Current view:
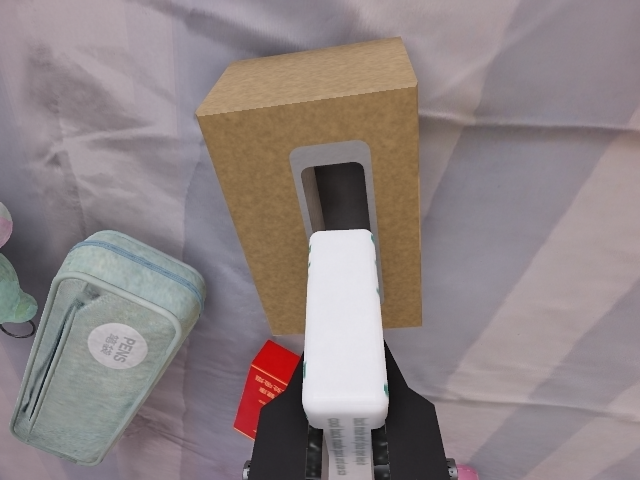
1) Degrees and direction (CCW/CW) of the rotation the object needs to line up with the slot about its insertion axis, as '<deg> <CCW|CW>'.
5 CCW

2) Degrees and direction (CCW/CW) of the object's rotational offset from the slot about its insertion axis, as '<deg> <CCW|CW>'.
5 CW

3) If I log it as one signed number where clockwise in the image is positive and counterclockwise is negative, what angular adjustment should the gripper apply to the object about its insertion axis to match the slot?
-5°

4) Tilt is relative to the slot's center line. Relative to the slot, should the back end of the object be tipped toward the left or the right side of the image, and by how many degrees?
Toward the left side, 2 degrees

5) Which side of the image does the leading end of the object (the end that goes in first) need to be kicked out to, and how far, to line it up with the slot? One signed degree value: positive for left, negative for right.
-2°

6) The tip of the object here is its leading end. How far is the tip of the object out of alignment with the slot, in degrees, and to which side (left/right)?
2 degrees, left

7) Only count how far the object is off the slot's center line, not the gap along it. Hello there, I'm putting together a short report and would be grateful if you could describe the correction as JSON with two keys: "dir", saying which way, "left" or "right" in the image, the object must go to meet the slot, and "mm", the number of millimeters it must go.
{"dir": "left", "mm": 1.1}

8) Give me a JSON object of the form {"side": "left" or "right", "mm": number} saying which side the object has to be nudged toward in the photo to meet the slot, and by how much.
{"side": "left", "mm": 1.1}

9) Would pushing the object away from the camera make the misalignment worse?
Yes

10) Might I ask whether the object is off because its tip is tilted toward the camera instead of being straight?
Yes

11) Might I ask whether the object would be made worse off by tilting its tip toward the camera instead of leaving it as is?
Yes
